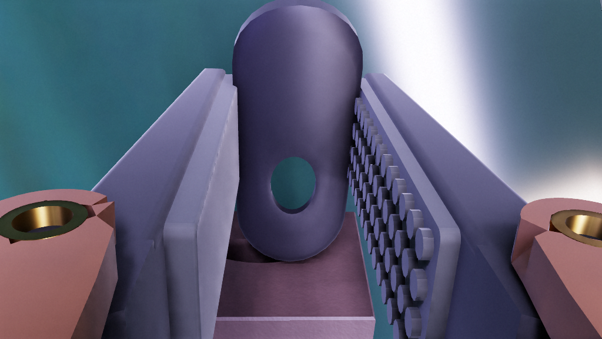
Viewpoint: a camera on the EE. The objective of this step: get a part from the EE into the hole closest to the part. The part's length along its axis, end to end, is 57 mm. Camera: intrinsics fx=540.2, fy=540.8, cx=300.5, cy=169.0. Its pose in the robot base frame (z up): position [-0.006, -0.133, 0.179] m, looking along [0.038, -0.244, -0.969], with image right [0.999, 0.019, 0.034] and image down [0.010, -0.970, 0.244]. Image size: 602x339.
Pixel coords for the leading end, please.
[289, 254]
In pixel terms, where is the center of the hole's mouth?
[261, 250]
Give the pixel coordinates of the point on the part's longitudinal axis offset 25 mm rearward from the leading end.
[293, 161]
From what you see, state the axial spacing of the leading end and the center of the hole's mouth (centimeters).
0.10
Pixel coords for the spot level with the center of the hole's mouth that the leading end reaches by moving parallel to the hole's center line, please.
[289, 257]
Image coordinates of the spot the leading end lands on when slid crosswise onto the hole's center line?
[261, 247]
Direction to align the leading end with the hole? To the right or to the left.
Left
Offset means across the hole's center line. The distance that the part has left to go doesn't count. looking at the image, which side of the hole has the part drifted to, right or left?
right
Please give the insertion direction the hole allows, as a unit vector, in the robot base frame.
[0.00, -0.95, -0.32]
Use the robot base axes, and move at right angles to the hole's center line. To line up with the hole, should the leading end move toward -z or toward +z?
-z
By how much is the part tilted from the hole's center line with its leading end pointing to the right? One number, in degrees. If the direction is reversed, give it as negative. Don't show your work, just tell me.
-1
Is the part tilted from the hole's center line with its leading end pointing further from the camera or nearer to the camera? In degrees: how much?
1° further
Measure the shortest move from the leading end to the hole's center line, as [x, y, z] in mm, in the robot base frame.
[-6.5, 0.8, -2.3]
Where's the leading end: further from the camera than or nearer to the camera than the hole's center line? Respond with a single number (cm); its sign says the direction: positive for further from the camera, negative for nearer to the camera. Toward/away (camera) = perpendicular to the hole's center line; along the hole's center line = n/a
-0.25
